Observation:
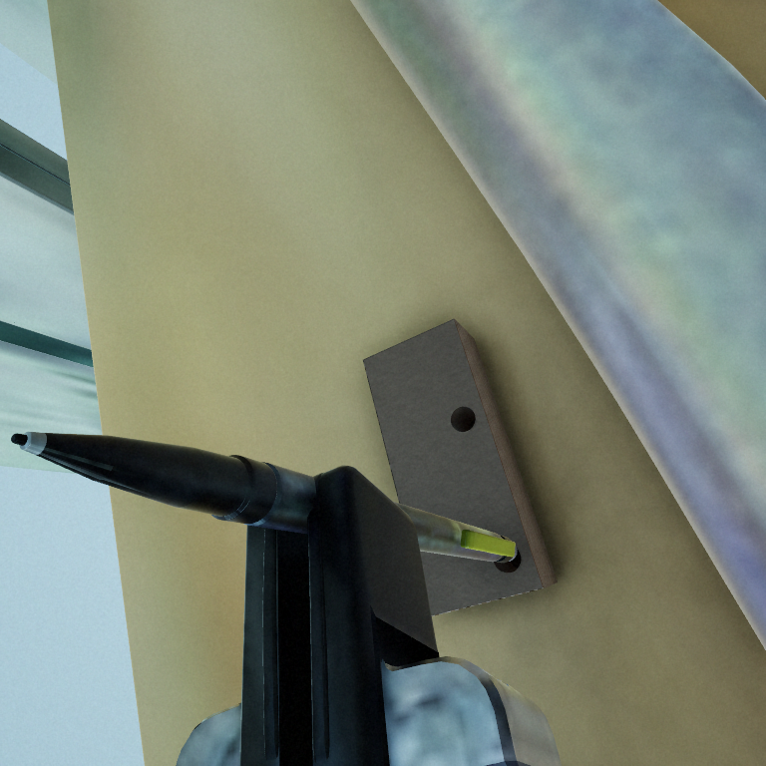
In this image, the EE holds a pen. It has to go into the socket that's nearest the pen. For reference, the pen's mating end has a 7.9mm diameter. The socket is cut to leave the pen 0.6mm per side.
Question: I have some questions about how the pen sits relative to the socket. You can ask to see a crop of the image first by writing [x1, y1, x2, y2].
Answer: [460, 500, 560, 600]
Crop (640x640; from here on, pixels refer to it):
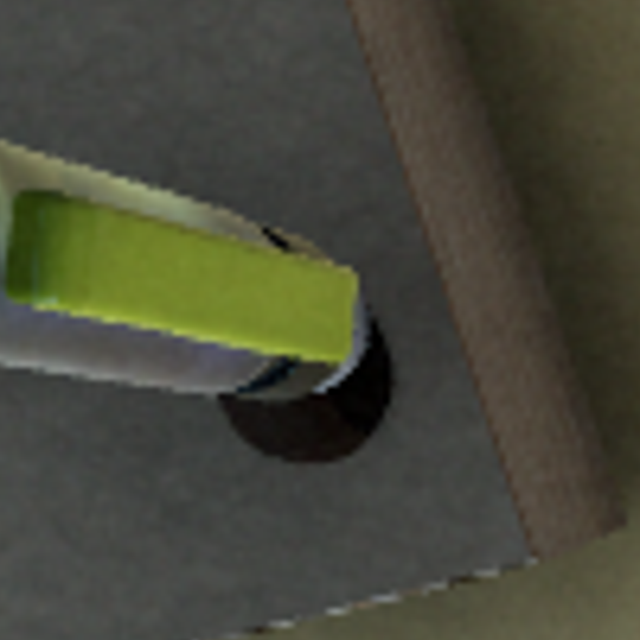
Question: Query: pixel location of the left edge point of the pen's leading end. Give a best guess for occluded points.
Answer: (236, 322)
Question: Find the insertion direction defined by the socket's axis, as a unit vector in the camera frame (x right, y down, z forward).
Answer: [0.44, 0.24, 0.86]
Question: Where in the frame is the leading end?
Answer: (303, 323)
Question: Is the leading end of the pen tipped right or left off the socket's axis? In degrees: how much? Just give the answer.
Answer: 1° right
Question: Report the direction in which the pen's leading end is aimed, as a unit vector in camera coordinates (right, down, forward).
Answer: [0.45, 0.31, 0.84]
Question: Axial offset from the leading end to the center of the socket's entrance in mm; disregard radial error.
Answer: Can't tell exactly when looking along the axis: about 6 to 26 mm. A side view would settle it.
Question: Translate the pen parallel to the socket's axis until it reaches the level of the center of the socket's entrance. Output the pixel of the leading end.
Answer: (347, 319)
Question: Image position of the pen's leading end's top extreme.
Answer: (301, 253)
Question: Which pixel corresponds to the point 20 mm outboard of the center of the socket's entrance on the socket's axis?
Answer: (187, 384)
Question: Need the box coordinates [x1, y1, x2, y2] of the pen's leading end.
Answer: [237, 253, 371, 393]
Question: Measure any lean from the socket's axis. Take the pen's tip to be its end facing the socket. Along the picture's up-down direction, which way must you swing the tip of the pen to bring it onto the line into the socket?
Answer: Upward
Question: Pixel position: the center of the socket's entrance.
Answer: (300, 369)
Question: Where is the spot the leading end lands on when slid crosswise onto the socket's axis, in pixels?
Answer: (255, 375)
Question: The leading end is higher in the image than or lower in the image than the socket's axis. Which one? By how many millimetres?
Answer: 2.4 mm higher
